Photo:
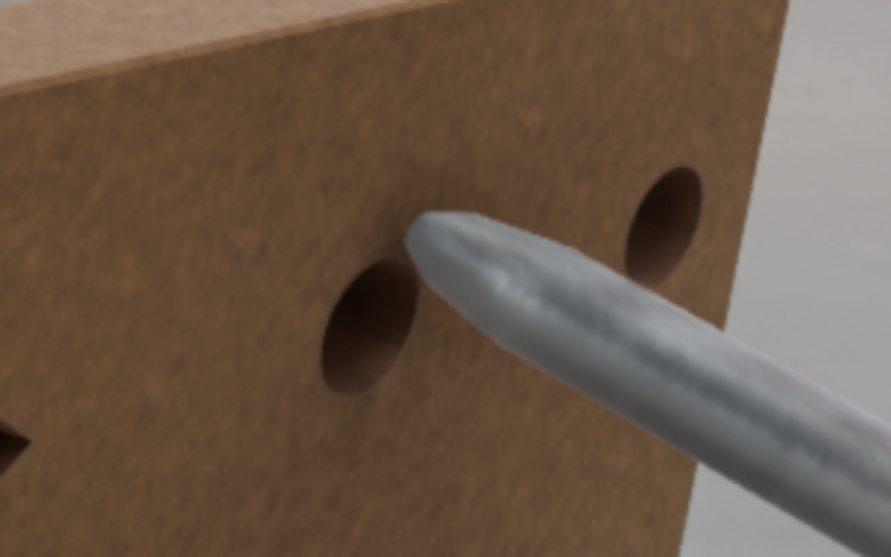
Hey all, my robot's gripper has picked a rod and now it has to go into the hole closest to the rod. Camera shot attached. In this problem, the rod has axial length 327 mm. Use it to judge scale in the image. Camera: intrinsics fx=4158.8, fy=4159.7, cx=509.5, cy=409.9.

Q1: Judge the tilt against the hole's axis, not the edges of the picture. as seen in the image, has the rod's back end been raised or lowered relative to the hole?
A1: it's been lowered.
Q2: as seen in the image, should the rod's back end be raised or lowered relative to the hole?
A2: it should be raised.
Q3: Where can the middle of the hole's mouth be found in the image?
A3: (369, 327)
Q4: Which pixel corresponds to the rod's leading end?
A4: (421, 231)
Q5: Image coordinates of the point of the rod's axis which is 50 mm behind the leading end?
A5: (846, 470)
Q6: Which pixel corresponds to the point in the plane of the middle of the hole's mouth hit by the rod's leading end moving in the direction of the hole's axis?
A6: (403, 225)
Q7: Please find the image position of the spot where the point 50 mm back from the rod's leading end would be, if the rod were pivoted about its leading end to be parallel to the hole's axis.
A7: (887, 381)
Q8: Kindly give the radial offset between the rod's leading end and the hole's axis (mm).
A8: 10 mm
